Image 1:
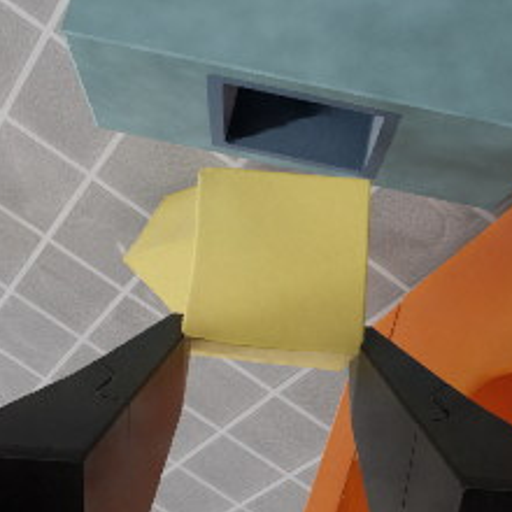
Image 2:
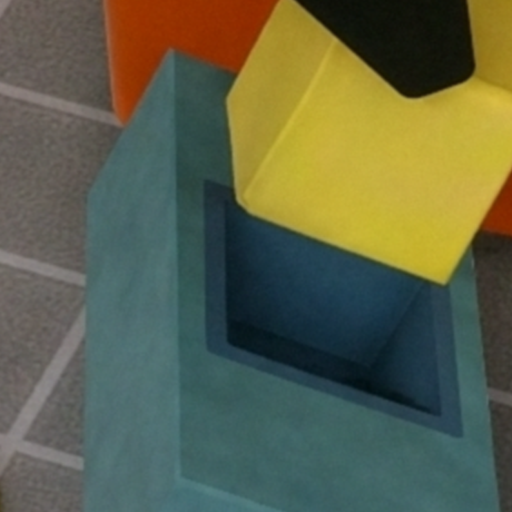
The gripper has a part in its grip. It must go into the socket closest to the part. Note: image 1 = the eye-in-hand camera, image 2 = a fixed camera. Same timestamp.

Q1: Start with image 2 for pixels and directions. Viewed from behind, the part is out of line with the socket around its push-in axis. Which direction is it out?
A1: Clockwise
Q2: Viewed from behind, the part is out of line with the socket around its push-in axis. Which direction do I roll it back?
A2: Counterclockwise
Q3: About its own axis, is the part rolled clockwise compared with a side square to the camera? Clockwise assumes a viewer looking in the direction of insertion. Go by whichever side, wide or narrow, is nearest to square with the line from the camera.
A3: no
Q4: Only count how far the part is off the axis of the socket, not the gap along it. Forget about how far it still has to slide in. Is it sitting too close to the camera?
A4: Yes
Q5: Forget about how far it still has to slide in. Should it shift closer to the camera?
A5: No
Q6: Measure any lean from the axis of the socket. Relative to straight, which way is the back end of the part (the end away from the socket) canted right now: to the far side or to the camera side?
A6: Far side
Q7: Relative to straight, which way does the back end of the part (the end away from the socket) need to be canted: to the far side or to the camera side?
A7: Camera side
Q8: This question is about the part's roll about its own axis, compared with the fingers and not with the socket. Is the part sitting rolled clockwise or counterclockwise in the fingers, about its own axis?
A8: clockwise
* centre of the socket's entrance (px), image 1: (298,130)
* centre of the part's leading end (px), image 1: (279,197)
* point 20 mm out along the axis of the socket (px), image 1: (280,210)
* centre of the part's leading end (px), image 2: (333,193)
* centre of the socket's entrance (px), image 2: (331,307)
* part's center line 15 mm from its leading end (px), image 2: (375,111)
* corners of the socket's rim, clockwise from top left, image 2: (222,197), (429,272), (442,419), (226,344)
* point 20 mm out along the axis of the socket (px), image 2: (389,212)
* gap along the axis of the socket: 20.2 mm
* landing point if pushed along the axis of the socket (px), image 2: (275,289)
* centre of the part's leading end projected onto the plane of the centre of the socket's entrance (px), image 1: (298,114)
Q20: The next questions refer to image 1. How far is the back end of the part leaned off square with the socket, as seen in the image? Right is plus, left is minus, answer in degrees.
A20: 8°
